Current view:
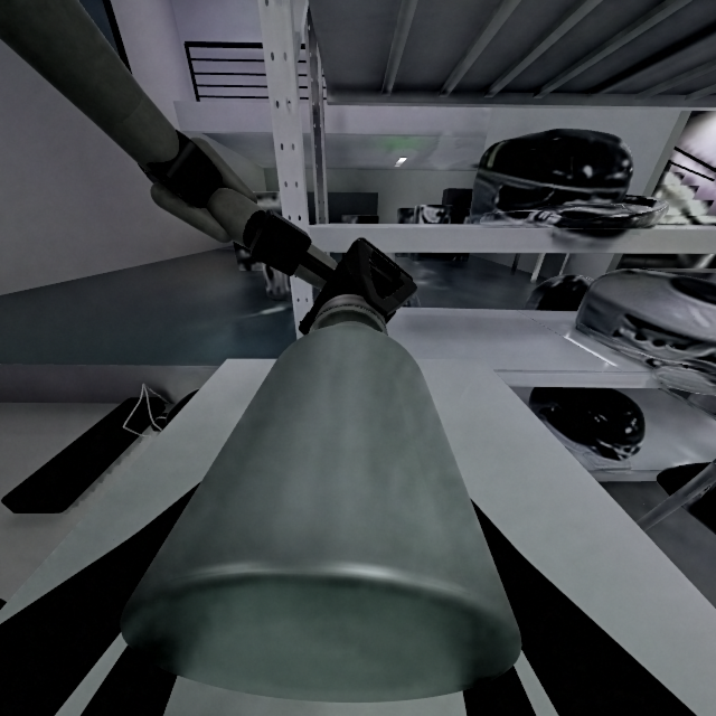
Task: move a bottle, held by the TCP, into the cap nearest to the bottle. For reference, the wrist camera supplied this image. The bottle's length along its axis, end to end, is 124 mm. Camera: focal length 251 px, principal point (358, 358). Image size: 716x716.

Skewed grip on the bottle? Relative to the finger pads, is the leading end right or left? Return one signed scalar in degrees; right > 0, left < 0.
+1
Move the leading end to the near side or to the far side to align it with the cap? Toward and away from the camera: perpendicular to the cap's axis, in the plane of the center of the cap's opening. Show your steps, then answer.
Leading end at (351, 353), cap at (348, 345)
Gap along the axis ≈ 4.6 mm
Pushed straight in, it lands at (351, 349)
Its miss has a component of 3.8 px to the far side
Scale that way ≈ 1.41 px/mm
Offset = 3.8 / 1.41 = 2.7 mm
Final answer: near side
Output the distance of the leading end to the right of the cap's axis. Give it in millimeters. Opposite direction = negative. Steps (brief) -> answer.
Leading end at (351, 353), cap at (348, 345)
Gap along the axis ≈ 4.6 mm
Pushed straight in, it lands at (351, 349)
Its miss has a component of 4.0 px right
Scale that way ≈ 1.58 px/mm
Offset = 4.0 / 1.58 = 2.5 mm
Final answer: +2.5
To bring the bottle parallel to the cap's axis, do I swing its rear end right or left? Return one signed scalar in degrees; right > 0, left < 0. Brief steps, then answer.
Leading end at (351, 353)
50 mm back along its center line: (346, 405)
If it were straight, that would be at (346, 405)
The difference has a component of 0.1 px right
At about 2.25 px/mm, that's 0.1 / 2.25 = 0.0 mm
Its rear end leans asin(0.0 / 50) = 0° that way
Final answer: 0
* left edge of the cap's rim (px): (310, 341)
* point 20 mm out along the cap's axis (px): (346, 361)
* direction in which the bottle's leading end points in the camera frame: [0.02, -0.48, 0.88]
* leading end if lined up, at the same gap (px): (347, 349)
